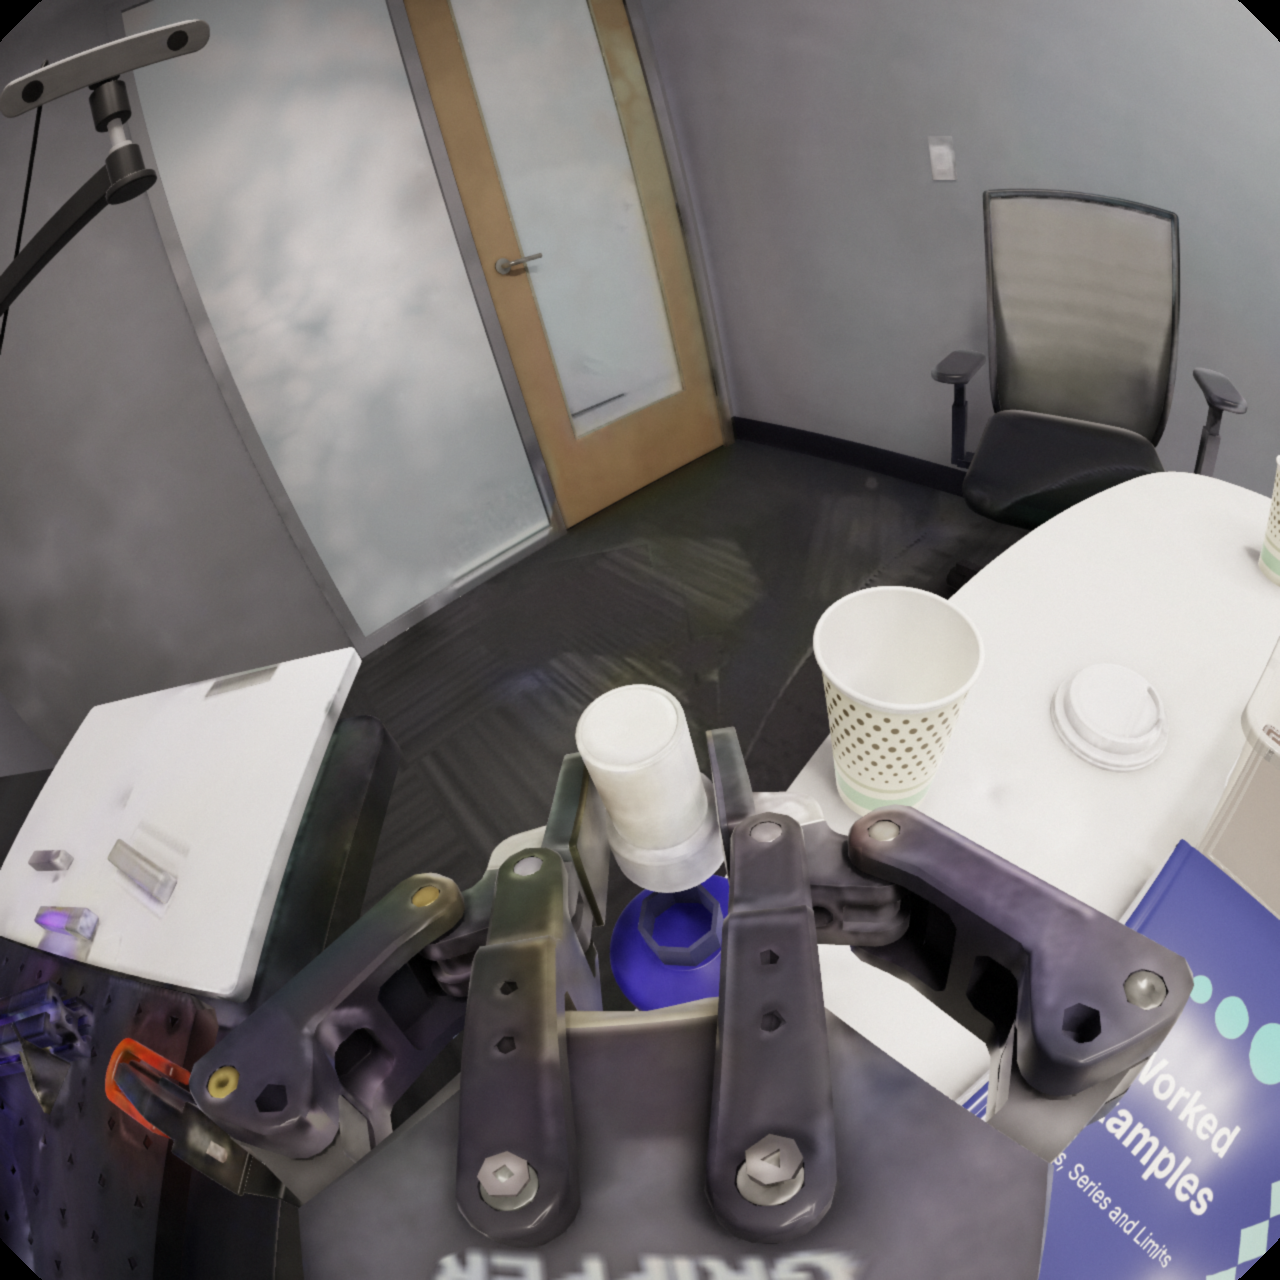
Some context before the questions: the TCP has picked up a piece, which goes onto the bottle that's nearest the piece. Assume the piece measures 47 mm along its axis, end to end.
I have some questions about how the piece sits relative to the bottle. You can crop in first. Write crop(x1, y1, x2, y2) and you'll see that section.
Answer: crop(410, 660, 840, 1090)
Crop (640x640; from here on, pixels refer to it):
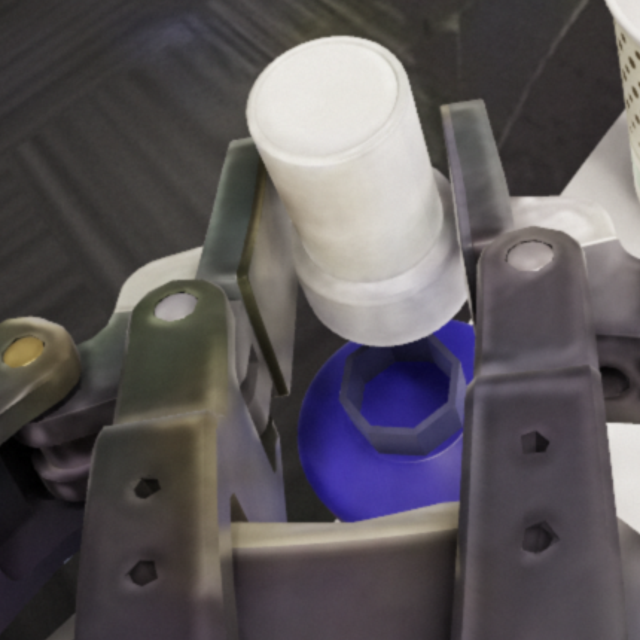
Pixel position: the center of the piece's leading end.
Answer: x=389, y=269
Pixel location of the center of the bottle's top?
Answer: x=399, y=380
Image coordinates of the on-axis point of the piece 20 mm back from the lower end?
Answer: x=366, y=207
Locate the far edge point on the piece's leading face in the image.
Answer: x=363, y=204
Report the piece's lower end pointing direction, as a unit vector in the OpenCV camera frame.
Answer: [0.21, 0.73, 0.65]
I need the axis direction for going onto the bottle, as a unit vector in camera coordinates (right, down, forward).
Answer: [0.22, 0.76, 0.62]
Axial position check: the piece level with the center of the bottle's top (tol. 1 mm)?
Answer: no
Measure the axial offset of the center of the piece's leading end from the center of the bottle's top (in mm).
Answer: 26 mm
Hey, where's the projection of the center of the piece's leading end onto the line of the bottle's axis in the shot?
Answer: x=372, y=317
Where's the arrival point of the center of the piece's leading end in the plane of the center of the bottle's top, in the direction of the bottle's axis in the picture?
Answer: x=413, y=337
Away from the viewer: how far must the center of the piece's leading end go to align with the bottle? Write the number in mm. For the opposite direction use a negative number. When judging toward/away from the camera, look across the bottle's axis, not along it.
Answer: -8
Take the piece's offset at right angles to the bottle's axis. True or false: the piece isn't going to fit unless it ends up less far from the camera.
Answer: True
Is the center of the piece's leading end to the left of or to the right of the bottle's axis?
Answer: right
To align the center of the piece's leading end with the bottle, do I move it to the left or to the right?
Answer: left
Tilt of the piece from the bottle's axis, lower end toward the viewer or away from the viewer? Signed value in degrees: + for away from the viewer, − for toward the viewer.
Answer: 3
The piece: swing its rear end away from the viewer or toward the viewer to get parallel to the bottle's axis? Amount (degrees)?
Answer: away, 3°
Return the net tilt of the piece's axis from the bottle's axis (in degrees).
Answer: 3°
